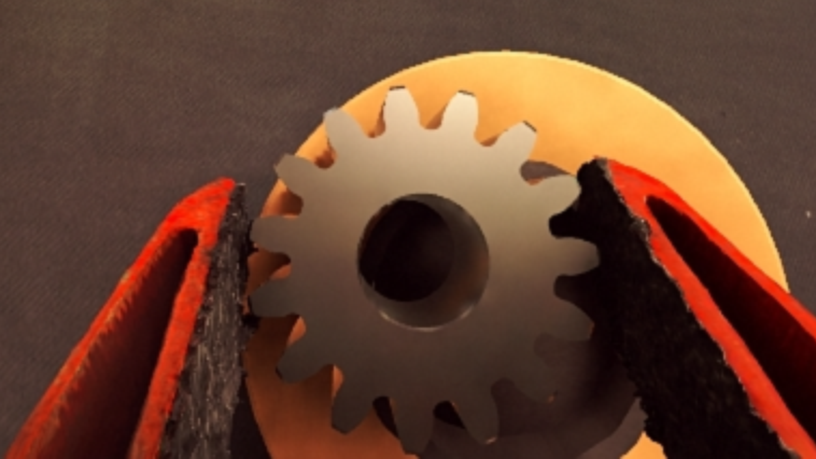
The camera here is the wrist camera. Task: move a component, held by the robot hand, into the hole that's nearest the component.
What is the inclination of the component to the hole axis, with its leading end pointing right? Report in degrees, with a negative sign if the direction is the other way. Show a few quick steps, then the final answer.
Leading end at (404, 249)
20 mm back along its center line: (418, 258)
If it were straight, that would be at (404, 261)
The difference has a component of 14.2 px right
At about 8.01 px/mm, that's 14.2 / 8.01 = 1.8 mm
Its back end leans asin(1.8 / 20) = 5° that way, so its leading end points left
Answer: -5
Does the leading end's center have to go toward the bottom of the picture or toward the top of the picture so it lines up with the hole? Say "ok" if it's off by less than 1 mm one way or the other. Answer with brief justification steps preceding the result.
Leading end at (404, 249), hole at (508, 319)
Gap along the axis ≈ 3.6 mm
Pushed straight in, it lands at (404, 248)
Its miss has a component of 70.4 px toward the top of the picture
Scale that way ≈ 6.66 px/mm
Offset = 70.4 / 6.66 = 10.6 mm
Answer: down
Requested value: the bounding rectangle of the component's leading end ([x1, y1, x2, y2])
[267, 113, 543, 397]
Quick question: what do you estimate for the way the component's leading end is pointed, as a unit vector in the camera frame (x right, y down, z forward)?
[-0.01, 0.20, 0.98]
